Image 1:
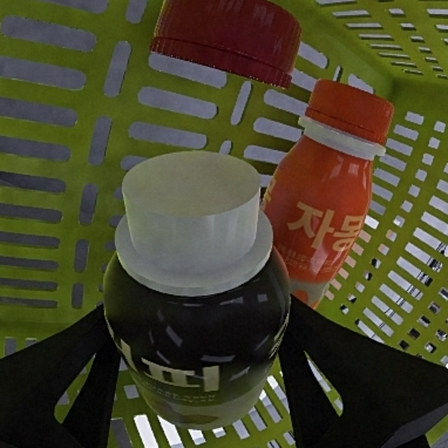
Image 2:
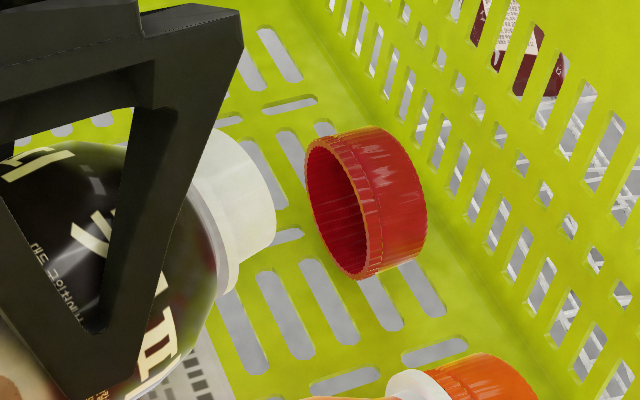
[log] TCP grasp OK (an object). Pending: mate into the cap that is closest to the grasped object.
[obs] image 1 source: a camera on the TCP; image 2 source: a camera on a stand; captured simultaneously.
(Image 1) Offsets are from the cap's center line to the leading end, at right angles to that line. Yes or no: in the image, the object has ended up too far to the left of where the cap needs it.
No
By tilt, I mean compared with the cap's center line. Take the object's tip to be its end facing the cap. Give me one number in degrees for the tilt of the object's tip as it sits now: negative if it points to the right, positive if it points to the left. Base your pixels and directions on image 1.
+15°
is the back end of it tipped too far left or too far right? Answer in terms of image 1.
right
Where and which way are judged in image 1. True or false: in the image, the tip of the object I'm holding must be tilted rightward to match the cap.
True
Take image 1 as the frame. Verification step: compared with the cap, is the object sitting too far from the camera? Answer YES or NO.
NO
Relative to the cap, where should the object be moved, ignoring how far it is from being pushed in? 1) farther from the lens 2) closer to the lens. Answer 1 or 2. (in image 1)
1
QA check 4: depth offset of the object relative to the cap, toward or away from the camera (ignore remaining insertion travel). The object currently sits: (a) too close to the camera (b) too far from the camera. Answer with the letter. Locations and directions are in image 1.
a
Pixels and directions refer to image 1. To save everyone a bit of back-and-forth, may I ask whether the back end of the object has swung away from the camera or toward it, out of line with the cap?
Away
